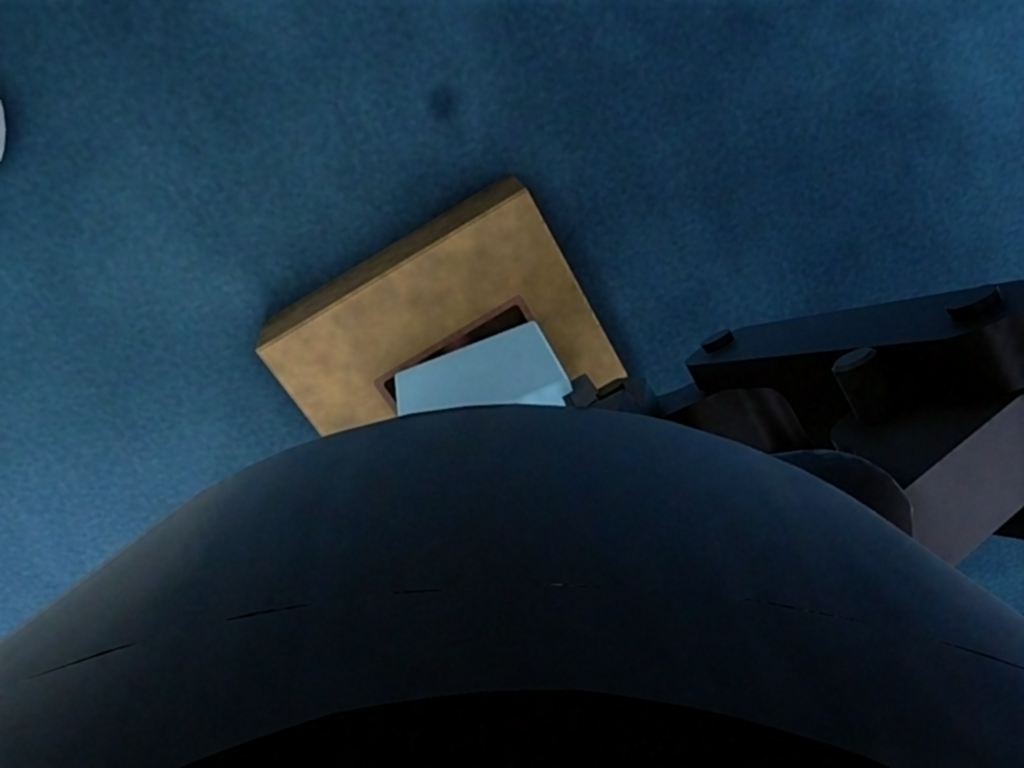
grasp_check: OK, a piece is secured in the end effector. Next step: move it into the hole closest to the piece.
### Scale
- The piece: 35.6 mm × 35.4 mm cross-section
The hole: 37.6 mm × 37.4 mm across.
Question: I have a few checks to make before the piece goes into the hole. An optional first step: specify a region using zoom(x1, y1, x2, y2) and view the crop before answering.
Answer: zoom(210, 200, 600, 590)
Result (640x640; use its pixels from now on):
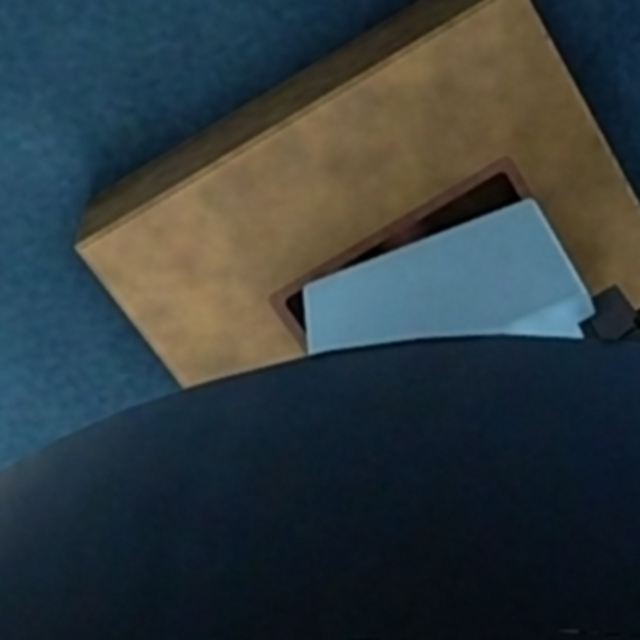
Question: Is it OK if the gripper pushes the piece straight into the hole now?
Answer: No. Twist the piece 10 deg anticlockwise, as seen from its back end. Then push it straight in.
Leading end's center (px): (458, 342)
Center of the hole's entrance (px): (455, 332)
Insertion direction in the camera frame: [-0.18, -0.39, 0.90]
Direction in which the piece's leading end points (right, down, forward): [-0.16, -0.39, 0.91]
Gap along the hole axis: 3.8 mm
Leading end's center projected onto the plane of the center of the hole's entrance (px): (454, 332)
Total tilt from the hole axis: 1 deg
